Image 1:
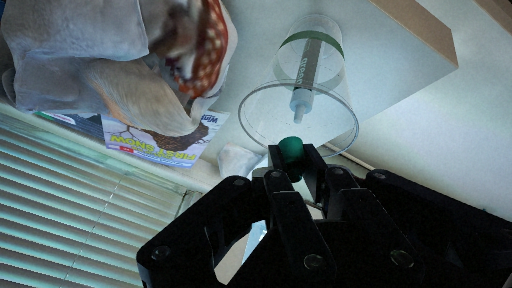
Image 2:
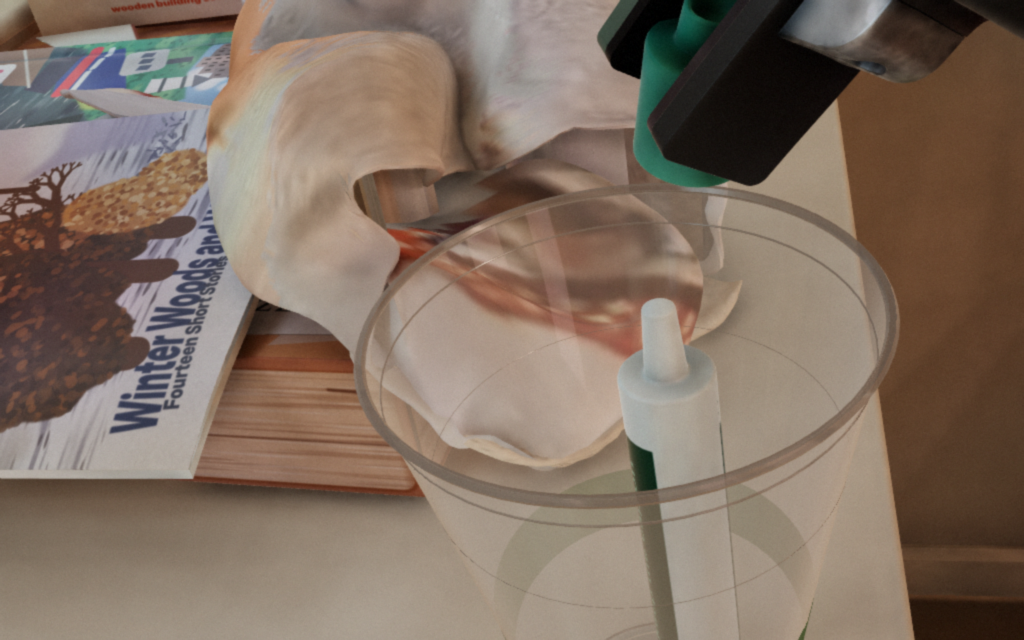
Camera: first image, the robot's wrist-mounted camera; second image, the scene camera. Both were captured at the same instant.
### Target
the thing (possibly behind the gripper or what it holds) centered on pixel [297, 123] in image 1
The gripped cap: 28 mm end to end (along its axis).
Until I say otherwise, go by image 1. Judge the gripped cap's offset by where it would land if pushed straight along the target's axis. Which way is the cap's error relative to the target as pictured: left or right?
Left
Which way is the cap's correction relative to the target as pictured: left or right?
Right
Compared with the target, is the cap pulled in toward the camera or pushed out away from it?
Pulled in
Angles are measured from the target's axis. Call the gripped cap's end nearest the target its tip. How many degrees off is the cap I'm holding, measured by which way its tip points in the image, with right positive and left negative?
-15°
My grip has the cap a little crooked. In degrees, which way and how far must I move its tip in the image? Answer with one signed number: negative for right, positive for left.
-15°
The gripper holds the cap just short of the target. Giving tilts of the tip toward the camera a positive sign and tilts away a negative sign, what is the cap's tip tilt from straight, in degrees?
-8°
